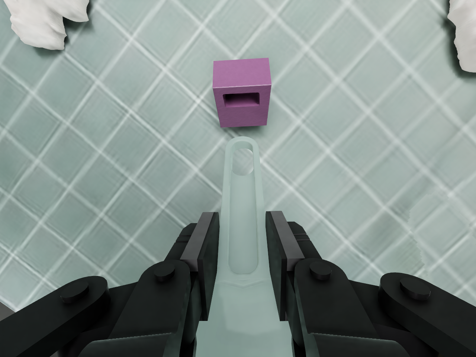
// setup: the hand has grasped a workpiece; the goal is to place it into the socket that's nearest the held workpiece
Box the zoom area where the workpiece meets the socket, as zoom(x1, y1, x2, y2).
zoom(130, 70, 370, 310)
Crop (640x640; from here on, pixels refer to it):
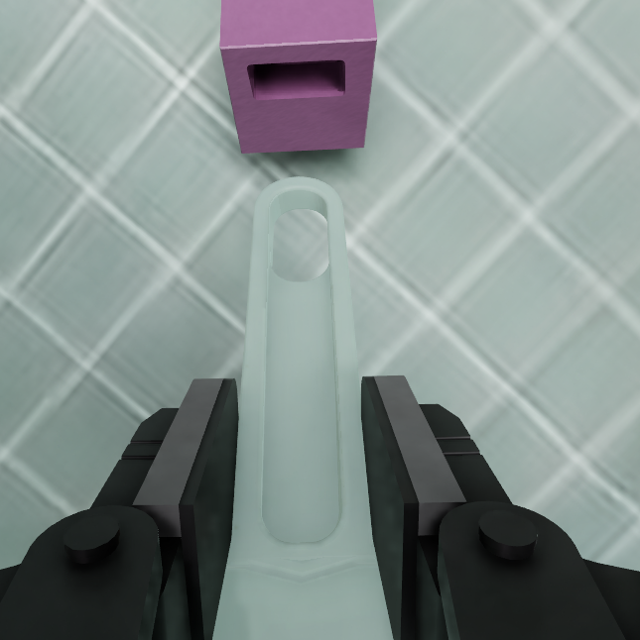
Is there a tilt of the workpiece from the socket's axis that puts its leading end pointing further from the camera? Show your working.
If it were straight, the workpiece would be seen about 56° from end-on
It's seen about 46° from end-on
Its rear end leans 56 - 46 = 10° nearer to the camera, so its leading end points further from the camera
So: Yes
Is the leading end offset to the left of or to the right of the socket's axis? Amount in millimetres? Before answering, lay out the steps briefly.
Leading end at (300, 186), socket at (297, 80)
Gap along the axis ≈ 30.6 mm
Pushed straight in, it lands at (296, 88)
Its miss has a component of 0.8 px to the left
Scale that way ≈ 3.83 px/mm
Offset = 0.8 / 3.83 = 0.2 mm
So: Left, 0.2 mm
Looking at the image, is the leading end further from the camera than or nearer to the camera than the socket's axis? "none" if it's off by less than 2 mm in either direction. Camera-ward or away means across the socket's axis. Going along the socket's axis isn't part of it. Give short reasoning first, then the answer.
Leading end at (300, 186), socket at (297, 80)
Gap along the axis ≈ 30.6 mm
Pushed straight in, it lands at (296, 88)
Its miss has a component of 7.5 px further from the camera
Scale that way ≈ 2.82 px/mm
Offset = 7.5 / 2.82 = 2.7 mm
So: Further
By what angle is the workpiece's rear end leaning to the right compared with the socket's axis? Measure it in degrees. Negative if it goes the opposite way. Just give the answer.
-1
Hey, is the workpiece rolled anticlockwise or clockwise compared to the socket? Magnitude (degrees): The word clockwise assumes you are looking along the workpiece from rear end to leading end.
Clockwise, 1°
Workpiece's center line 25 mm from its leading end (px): (300, 270)
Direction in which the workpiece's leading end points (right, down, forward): [0.01, -0.83, 0.56]
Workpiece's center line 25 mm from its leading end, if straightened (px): (303, 280)
